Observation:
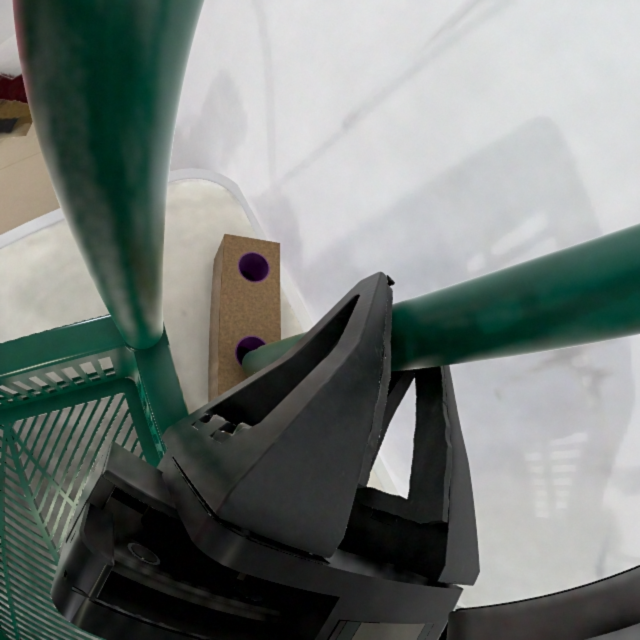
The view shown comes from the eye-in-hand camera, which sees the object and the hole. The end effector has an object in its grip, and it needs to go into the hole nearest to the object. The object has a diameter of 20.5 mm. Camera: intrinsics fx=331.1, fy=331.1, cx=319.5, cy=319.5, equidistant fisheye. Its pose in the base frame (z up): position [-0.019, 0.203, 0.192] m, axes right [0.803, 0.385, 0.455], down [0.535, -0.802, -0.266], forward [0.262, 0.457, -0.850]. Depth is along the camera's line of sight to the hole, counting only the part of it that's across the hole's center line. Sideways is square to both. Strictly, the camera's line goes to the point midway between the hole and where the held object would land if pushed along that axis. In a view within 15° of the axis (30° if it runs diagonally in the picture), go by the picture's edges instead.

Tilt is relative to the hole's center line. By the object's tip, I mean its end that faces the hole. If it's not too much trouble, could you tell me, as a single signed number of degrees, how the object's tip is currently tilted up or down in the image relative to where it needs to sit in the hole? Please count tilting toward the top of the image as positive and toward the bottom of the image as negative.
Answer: +6°

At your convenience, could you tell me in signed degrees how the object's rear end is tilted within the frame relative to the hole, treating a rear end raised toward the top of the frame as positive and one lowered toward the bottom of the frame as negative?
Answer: -6°

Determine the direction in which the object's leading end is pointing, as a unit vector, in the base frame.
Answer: [-0.11, 0.03, -0.99]

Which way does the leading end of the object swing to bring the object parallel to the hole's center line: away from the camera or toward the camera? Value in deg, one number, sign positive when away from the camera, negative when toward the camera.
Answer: +2

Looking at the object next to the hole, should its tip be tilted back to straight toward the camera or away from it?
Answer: Its tip should be tilted back away from the camera.

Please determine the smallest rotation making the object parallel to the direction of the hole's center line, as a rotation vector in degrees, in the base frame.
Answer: [-2, -6, 0]

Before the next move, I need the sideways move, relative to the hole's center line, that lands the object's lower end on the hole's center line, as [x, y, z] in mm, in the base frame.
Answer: [-4.7, 6.5, 0.0]

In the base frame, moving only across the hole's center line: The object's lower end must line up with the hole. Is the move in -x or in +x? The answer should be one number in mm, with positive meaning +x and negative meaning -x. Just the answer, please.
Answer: -4.7
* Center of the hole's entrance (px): (252, 353)
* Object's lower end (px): (255, 365)
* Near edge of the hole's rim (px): (238, 361)
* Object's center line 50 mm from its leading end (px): (292, 358)
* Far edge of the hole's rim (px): (266, 345)
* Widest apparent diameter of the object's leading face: 30 px
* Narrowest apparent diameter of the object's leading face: 27 px
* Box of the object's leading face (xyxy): [241, 350, 269, 379]
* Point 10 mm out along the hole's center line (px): (257, 350)
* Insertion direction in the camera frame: [-0.45, 0.27, 0.85]
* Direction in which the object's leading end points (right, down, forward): [-0.53, 0.19, 0.83]
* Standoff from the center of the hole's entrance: 3.4 mm
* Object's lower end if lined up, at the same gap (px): (254, 352)
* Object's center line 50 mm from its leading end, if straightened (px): (284, 350)
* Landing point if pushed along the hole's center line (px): (254, 365)
